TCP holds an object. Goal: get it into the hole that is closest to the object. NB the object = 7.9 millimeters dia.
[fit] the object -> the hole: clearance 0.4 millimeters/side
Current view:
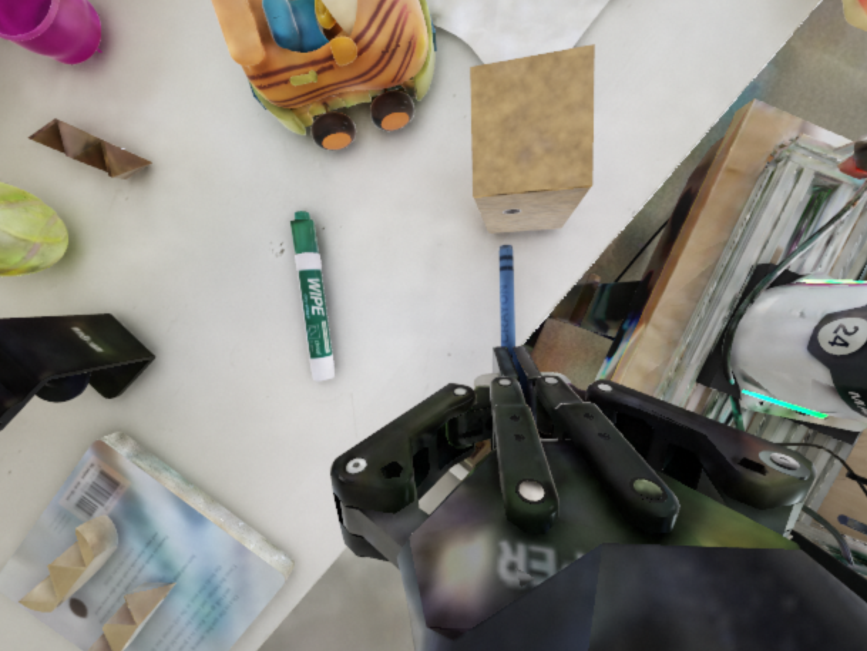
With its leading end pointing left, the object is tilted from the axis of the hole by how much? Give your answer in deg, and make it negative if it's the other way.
1
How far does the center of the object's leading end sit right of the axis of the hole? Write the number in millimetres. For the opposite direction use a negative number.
-3.5
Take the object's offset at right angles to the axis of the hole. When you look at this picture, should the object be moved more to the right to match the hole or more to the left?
right
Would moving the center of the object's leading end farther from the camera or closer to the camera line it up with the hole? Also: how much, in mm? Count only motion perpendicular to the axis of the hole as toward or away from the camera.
Unclear from this view: probably between 4.0 mm closer and 10.0 mm farther. A closer look or another angle would help.
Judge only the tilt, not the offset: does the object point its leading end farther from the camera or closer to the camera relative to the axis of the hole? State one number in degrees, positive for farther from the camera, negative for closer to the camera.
10
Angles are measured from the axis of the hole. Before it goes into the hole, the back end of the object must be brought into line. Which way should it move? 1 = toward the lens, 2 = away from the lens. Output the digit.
2
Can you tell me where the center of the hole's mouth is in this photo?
(511, 211)
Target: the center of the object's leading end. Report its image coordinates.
(505, 246)
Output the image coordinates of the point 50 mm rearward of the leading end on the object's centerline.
(508, 336)
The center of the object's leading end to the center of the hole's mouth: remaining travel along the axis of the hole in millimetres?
18.5 mm
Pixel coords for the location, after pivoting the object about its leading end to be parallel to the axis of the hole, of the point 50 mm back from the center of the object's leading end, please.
(506, 335)
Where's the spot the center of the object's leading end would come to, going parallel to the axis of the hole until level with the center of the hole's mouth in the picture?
(505, 212)
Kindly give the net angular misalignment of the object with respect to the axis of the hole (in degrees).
10°
